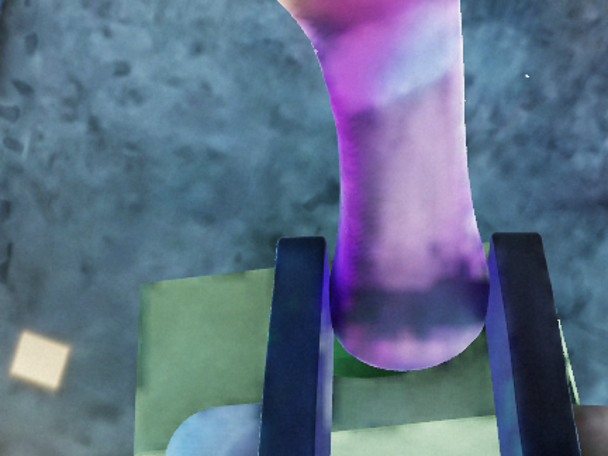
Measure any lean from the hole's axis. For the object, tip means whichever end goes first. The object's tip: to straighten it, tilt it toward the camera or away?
Toward, by 7°.
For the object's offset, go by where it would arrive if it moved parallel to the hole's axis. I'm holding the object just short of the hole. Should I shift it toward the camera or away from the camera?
I should shift it away from the camera.
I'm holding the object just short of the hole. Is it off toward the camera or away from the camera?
It's off toward the camera.
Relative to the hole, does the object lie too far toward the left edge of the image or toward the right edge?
It lies too far toward the right edge.
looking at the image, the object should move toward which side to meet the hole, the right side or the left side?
the left side
